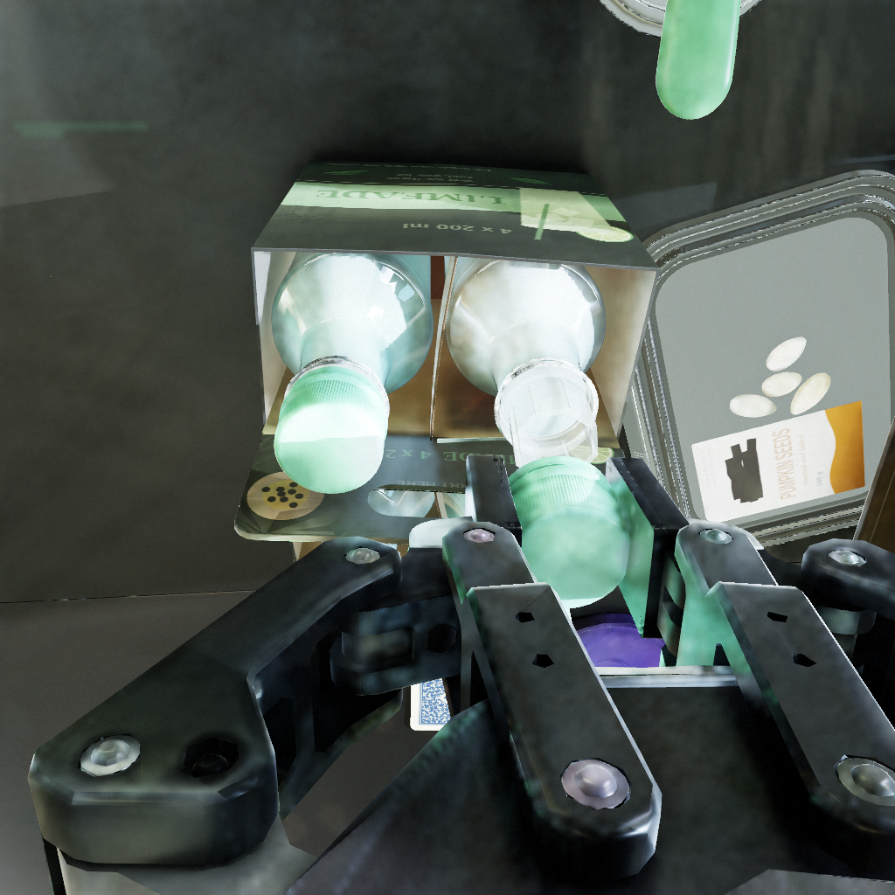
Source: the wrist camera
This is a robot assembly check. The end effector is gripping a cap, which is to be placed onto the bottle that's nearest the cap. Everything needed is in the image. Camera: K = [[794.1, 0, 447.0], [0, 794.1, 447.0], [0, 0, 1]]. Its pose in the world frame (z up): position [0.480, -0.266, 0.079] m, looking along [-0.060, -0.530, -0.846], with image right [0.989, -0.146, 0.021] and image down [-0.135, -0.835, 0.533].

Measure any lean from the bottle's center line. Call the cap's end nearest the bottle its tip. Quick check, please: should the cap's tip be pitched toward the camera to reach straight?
Yes

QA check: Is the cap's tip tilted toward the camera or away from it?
The tip is tilted 1.7° away from the camera.

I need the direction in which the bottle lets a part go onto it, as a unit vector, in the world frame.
[0.00, 0.00, -1.00]

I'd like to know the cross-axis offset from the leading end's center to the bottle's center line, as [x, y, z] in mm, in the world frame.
[3.4, 0.7, 0.0]

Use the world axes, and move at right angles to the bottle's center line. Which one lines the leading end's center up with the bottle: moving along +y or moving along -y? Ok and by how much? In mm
+y, 0.7 mm

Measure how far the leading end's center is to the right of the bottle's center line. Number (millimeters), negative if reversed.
-3.5

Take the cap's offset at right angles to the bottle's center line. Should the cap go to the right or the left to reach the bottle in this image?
The right

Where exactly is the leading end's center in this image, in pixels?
(554, 505)

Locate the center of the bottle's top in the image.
(555, 446)

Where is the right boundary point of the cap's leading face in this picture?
(612, 491)

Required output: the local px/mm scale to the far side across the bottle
3.6

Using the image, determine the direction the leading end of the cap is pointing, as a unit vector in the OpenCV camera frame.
[-0.03, -0.50, 0.86]

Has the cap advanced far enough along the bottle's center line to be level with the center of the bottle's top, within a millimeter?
no

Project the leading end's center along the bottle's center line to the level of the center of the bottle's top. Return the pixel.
(541, 450)

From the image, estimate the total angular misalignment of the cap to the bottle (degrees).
2.0 degrees

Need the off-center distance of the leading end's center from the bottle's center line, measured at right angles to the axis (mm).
3.5 mm
